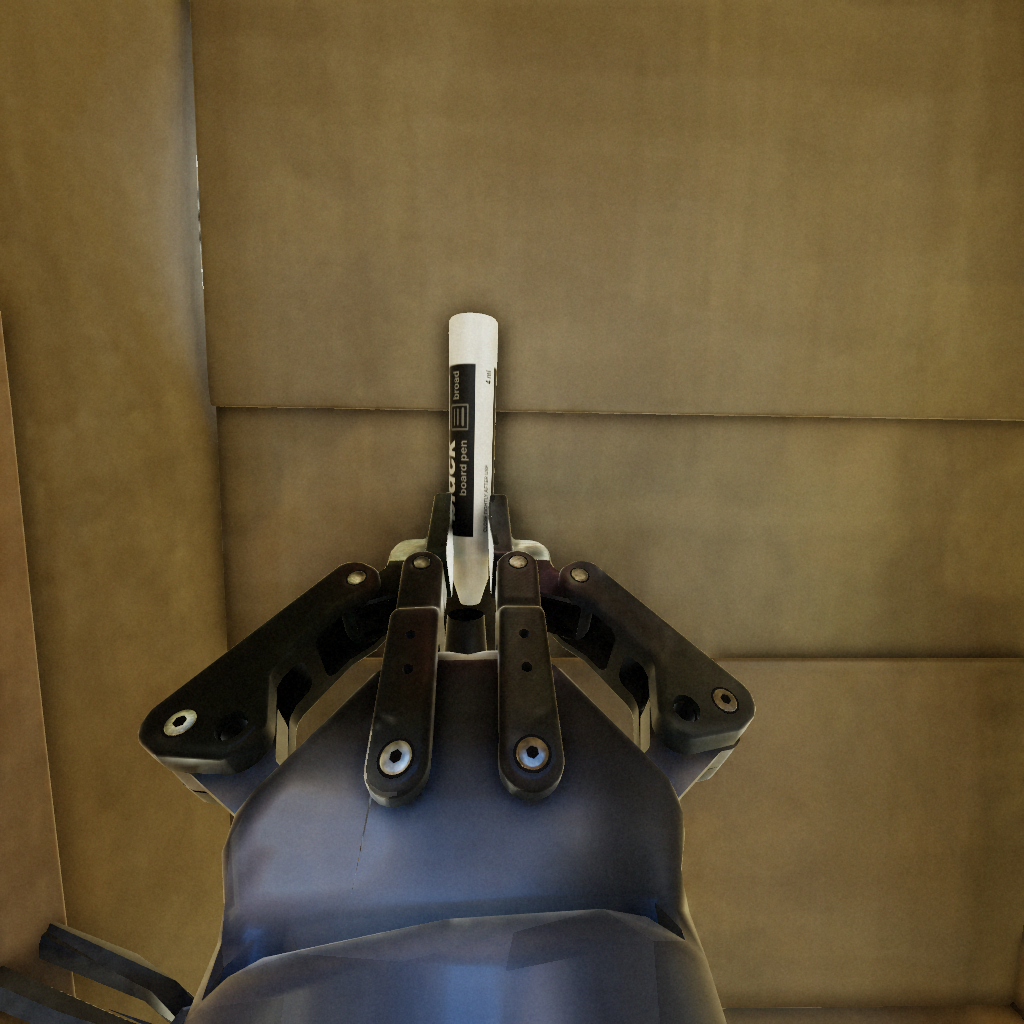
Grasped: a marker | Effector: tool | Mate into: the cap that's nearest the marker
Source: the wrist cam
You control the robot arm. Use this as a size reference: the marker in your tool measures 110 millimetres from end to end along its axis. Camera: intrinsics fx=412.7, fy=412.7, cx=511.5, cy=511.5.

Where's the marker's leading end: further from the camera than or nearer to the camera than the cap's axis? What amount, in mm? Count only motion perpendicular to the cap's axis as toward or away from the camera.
Further, 2 mm

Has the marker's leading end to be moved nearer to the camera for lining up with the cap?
Yes

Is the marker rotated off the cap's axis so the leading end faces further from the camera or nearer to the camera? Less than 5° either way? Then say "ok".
ok

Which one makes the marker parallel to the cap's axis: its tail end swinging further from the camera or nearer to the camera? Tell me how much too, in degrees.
Further, 1°
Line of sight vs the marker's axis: 71°
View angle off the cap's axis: 70°
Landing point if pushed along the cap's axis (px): (470, 613)
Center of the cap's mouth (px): (465, 615)

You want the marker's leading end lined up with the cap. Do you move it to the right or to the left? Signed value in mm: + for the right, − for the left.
-2

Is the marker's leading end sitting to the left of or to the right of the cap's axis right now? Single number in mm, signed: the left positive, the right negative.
-2
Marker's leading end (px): (470, 601)
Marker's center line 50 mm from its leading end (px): (471, 479)
